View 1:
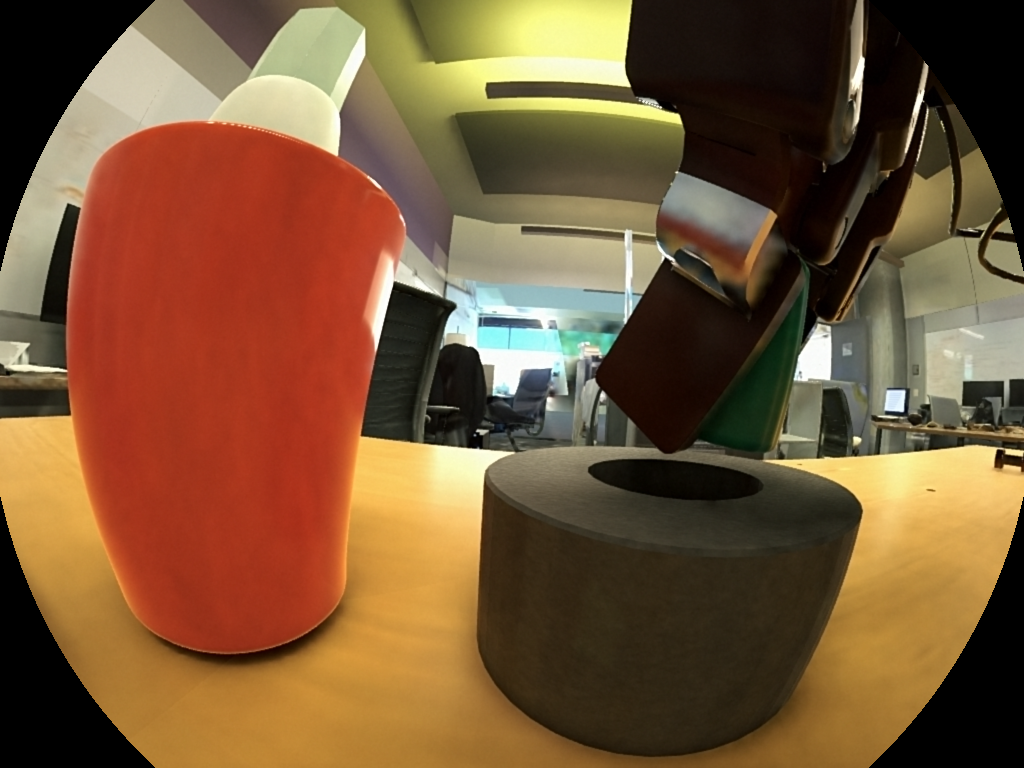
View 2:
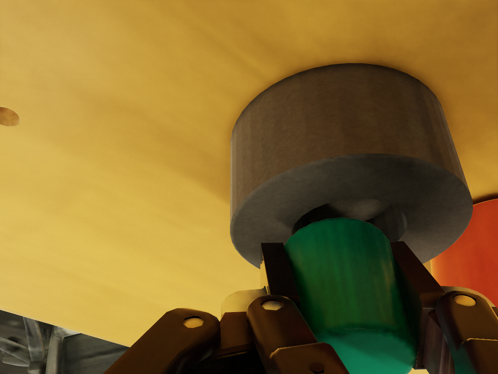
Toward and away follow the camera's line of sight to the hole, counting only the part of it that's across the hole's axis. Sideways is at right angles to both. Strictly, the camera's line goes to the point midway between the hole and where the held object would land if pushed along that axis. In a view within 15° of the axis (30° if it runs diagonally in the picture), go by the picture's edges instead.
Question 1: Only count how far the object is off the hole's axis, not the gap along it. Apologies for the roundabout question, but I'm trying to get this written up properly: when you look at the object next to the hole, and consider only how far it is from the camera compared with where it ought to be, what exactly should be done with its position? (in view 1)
Move it closer to the camera

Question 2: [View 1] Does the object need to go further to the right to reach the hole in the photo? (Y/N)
N

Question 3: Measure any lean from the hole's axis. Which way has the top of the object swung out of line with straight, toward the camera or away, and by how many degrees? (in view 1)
Toward the camera, 4.3°

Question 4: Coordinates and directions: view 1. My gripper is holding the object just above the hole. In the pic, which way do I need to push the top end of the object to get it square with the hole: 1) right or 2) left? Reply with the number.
2

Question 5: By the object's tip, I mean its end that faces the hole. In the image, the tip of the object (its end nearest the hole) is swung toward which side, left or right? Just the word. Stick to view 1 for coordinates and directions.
left

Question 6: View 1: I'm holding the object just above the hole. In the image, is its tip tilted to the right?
No
